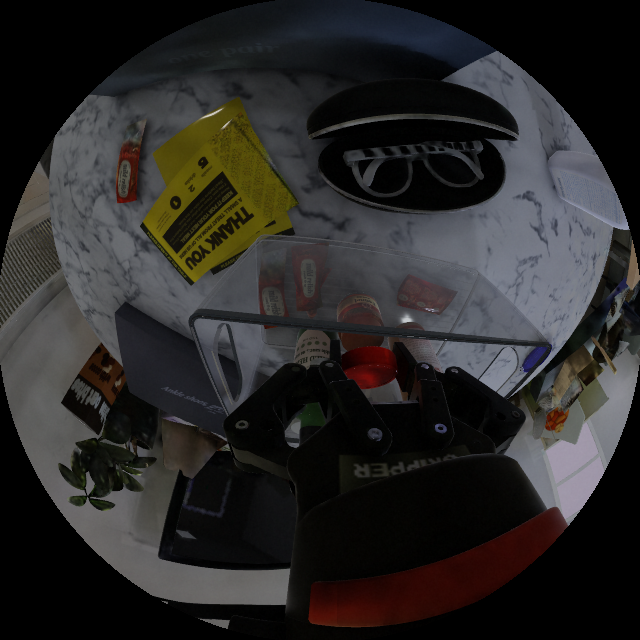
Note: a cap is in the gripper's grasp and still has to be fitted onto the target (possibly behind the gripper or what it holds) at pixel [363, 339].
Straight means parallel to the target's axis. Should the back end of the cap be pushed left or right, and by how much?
Right, 3°

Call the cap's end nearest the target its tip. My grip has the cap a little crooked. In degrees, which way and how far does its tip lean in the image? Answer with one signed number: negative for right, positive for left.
-3°

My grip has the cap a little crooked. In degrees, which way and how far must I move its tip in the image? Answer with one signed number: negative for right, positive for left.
3°

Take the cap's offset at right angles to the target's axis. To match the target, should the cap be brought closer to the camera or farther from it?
Farther

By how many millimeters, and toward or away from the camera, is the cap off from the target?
16 mm toward the camera.

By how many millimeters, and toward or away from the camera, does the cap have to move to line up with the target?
16 mm away from the camera.

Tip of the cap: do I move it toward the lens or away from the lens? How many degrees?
Away from the lens, 11°

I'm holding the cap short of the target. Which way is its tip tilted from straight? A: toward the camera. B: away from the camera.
A

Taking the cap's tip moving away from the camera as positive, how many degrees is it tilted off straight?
-11°
